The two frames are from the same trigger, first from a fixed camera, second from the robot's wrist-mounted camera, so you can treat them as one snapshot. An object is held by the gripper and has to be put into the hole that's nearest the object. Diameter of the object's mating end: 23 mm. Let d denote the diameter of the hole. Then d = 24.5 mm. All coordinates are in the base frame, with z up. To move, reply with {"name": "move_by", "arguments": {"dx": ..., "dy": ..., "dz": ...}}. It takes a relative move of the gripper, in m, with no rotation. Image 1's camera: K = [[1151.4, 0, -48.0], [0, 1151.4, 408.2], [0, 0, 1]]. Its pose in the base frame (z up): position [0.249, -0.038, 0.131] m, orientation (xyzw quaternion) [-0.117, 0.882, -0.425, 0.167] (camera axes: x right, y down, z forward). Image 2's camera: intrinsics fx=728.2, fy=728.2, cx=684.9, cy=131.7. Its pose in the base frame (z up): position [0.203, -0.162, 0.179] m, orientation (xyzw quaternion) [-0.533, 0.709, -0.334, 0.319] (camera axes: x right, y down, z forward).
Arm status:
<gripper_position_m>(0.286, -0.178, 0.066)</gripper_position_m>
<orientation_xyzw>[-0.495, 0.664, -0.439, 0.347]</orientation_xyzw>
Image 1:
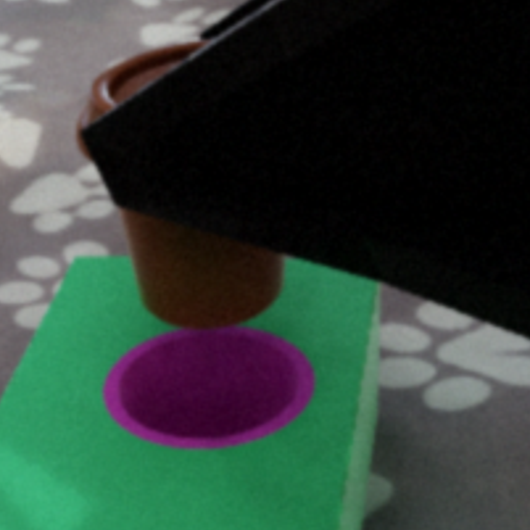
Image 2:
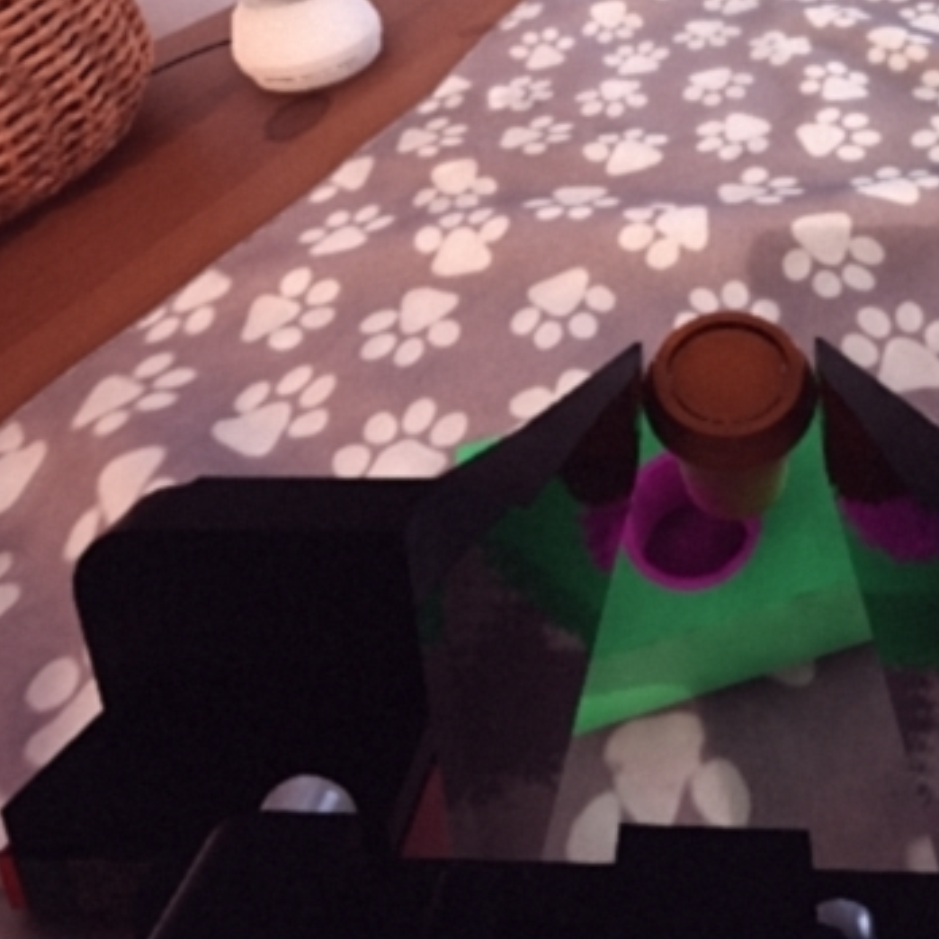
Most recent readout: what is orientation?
[-0.495, 0.664, -0.439, 0.347]
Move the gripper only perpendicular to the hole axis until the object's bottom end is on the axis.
{"name": "move_by", "arguments": {"dx": -0.001, "dy": 0.010, "dz": 0.000}}
